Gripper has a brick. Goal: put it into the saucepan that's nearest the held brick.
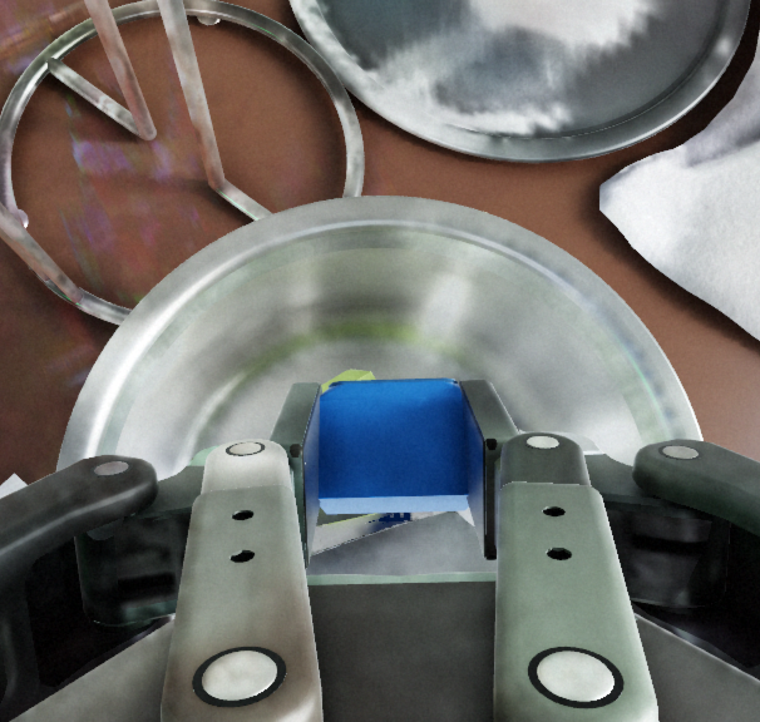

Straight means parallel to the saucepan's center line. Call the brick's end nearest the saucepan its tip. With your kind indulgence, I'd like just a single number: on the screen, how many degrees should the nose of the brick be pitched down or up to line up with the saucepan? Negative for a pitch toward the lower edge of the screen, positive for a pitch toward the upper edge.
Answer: +2.5°
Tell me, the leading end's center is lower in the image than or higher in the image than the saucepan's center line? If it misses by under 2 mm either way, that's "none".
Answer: Higher
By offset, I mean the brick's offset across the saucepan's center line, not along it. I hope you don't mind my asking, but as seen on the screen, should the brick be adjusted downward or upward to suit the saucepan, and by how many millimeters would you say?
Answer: Downward, 8.5 mm
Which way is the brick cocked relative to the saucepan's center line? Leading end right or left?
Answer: Right
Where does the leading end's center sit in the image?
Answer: (394, 466)
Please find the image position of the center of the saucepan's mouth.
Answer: (393, 504)
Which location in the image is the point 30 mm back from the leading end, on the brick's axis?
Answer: (395, 443)
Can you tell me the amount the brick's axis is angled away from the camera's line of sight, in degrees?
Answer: 8.6 degrees
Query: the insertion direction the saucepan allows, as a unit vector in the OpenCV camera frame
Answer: [-0.07, 0.24, 0.97]
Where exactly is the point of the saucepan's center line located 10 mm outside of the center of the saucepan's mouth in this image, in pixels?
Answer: (397, 501)
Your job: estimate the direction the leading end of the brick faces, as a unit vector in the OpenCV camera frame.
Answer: [0.03, 0.28, 0.96]
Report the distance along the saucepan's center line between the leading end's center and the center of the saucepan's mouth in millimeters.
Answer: Can't tell exactly from nearly end-on: about 0 to 12 mm. A look from the side would settle it.
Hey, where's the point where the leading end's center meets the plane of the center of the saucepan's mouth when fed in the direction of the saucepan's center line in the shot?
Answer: (393, 467)
